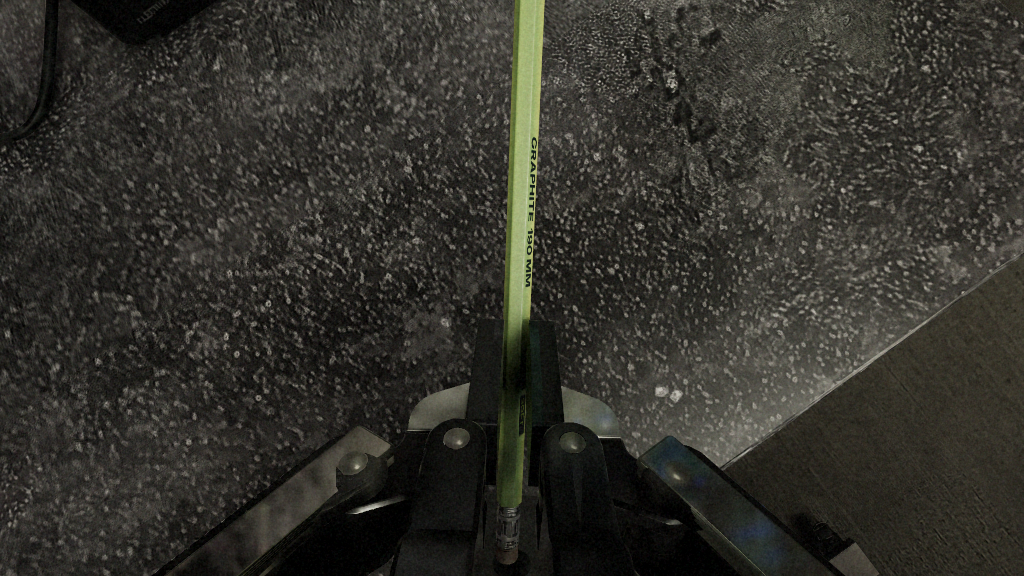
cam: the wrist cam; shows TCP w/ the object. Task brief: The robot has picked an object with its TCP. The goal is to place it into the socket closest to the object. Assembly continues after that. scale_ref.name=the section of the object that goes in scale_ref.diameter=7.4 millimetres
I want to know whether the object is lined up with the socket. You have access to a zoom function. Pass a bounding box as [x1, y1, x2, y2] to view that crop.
[430, 446, 560, 576]
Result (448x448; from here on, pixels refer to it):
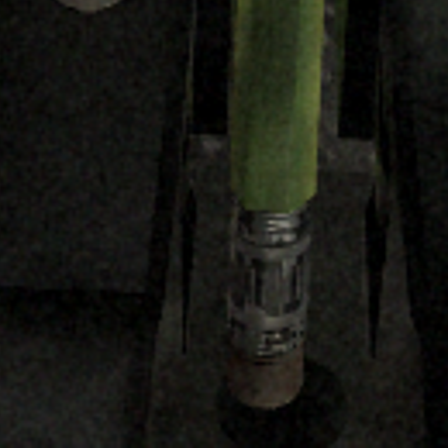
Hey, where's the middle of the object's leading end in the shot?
(264, 384)
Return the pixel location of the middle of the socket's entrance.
(281, 404)
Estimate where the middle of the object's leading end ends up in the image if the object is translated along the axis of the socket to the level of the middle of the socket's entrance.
(263, 402)
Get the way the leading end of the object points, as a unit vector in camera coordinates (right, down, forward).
[-0.04, 0.98, 0.17]
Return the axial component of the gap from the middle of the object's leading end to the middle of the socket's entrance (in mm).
1.9 mm
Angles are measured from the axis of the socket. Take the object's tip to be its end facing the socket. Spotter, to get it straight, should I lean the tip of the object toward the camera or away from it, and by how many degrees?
Away from the camera, 5°
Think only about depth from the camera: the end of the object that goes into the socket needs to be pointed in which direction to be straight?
Away from the camera
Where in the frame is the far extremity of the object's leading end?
(265, 358)
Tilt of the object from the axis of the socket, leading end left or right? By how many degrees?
right, 1°
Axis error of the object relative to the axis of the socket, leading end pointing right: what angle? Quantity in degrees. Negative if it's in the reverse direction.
1
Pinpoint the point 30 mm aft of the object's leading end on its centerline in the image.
(276, 78)
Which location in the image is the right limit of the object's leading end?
(302, 386)
